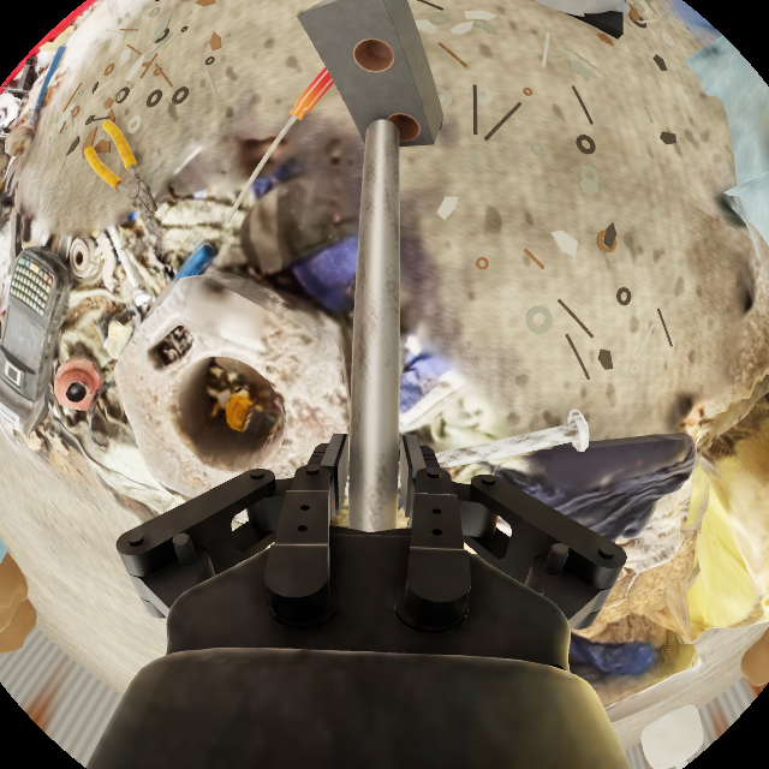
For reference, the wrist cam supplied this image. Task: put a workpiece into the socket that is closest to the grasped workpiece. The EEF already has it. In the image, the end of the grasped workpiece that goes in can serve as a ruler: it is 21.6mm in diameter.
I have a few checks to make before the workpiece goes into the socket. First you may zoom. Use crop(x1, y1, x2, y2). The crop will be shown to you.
crop(280, 70, 440, 230)
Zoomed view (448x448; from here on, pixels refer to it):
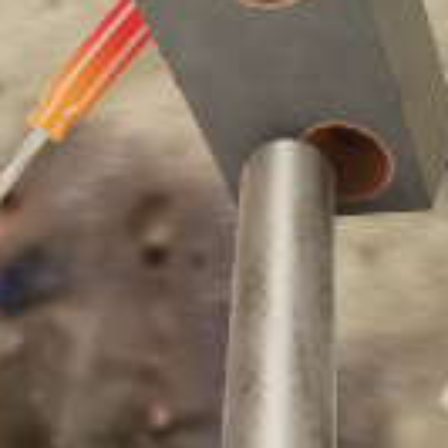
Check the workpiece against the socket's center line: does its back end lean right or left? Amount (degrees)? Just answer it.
right, 14°
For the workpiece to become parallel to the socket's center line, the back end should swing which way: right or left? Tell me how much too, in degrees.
left, 14°
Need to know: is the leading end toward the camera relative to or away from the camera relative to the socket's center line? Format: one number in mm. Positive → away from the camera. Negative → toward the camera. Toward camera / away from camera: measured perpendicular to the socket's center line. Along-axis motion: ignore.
4.9
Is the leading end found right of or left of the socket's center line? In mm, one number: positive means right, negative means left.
-11.1
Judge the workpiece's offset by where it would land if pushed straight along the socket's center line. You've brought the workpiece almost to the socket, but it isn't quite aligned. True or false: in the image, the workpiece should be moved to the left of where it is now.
False
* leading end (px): (288, 170)
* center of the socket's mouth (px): (343, 162)
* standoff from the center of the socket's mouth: 5.7 mm
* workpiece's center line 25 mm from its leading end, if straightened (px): (259, 227)
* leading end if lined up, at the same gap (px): (337, 174)
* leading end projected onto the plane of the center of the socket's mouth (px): (294, 158)
